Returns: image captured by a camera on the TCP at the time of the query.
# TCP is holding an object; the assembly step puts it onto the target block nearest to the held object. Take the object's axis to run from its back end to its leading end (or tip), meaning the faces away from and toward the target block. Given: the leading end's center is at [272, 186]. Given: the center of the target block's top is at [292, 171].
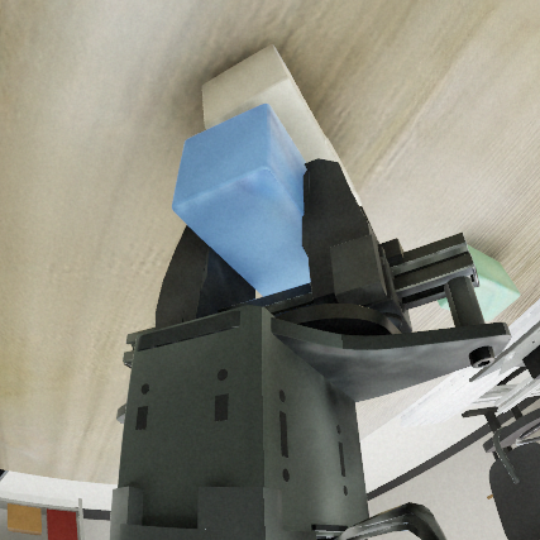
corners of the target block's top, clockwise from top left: [202, 127], [289, 76], [364, 206], [295, 242]
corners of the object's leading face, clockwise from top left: [182, 139], [267, 99], [347, 225], [277, 249]
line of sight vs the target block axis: 39°
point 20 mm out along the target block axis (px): [306, 210]
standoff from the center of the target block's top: 4.4 mm
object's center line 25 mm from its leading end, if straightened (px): [288, 241]
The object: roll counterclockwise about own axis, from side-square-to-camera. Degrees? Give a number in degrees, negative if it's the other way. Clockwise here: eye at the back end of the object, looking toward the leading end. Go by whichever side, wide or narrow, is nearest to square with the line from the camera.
27
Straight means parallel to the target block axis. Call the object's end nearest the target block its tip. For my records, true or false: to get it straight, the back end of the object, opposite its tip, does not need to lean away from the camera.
True
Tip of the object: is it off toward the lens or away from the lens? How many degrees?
Toward the lens, 3°
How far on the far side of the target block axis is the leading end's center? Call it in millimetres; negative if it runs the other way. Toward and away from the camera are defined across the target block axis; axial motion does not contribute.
0.2
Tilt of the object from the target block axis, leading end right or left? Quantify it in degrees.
right, 10°
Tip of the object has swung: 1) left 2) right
2
